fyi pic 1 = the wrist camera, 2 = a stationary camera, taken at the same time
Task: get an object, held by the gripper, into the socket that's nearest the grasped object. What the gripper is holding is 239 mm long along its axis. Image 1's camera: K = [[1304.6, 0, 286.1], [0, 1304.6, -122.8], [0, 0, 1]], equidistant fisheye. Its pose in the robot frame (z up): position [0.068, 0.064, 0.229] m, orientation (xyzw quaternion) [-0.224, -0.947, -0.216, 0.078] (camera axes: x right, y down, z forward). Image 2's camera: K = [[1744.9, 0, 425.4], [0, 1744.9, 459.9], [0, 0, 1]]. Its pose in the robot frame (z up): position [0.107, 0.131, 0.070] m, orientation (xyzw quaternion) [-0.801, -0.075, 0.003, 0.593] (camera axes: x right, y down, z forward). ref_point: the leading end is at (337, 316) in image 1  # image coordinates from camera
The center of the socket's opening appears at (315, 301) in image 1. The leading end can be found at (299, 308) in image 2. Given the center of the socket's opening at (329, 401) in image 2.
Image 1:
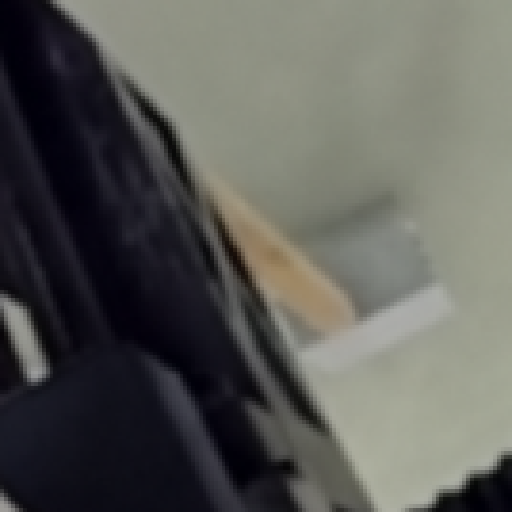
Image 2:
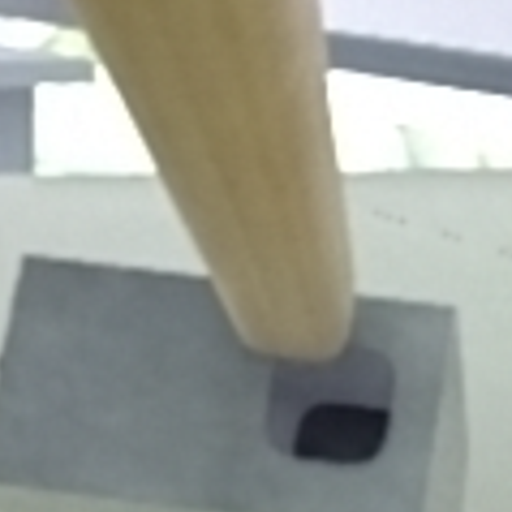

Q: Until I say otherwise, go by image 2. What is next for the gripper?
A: Swing the object's tail end 10 degrees away from the camera, pivoting on its leading end. Shift the object 6.1 mm toward the camera. Then slide it straight in.
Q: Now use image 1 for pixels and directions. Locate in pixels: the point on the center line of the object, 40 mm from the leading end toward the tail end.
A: (264, 256)
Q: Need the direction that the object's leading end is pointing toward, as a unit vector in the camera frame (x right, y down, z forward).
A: [0.34, 0.54, 0.77]
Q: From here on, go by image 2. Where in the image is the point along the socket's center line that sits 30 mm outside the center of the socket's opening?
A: (271, 221)
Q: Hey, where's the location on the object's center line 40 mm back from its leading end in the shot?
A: (244, 128)
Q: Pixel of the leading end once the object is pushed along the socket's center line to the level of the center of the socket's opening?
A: (303, 322)
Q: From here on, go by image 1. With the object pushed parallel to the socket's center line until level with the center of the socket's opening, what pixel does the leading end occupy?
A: (339, 318)
